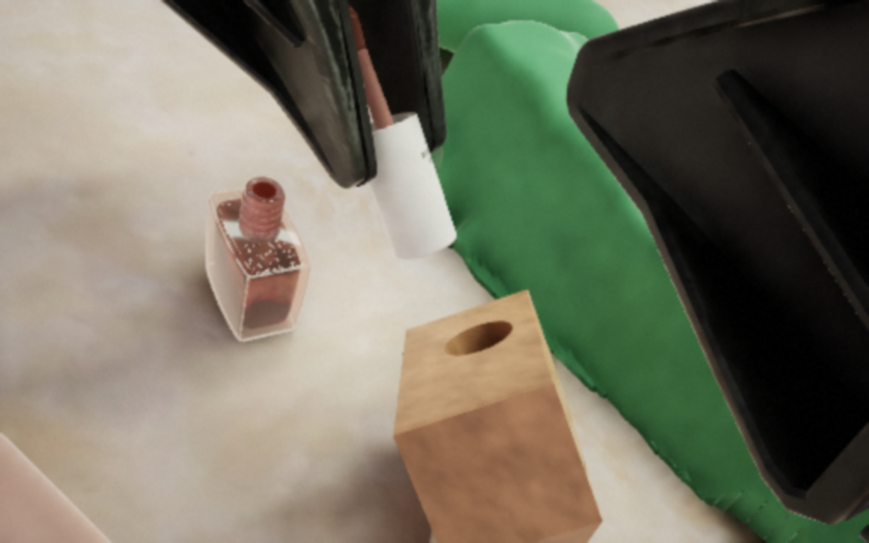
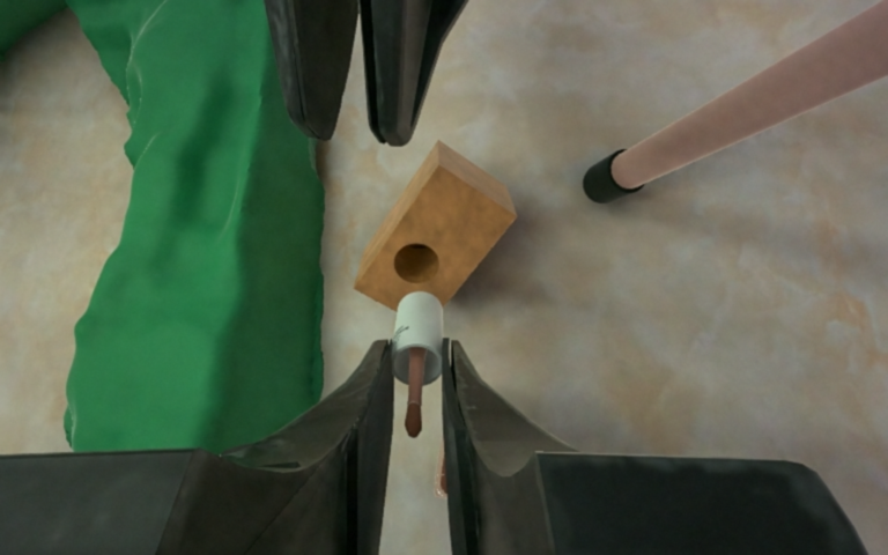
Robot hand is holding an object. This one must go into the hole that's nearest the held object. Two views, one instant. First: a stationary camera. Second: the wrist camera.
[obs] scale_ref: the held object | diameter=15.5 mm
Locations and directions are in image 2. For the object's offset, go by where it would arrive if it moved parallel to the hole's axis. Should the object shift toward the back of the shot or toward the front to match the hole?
Toward the front
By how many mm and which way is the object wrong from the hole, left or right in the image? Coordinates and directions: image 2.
2.3 mm right
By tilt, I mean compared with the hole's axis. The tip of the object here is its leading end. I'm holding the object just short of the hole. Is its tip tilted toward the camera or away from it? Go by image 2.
Away from the camera.
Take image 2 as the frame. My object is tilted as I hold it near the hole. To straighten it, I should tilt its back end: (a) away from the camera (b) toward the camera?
a
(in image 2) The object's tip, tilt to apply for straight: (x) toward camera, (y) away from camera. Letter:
x
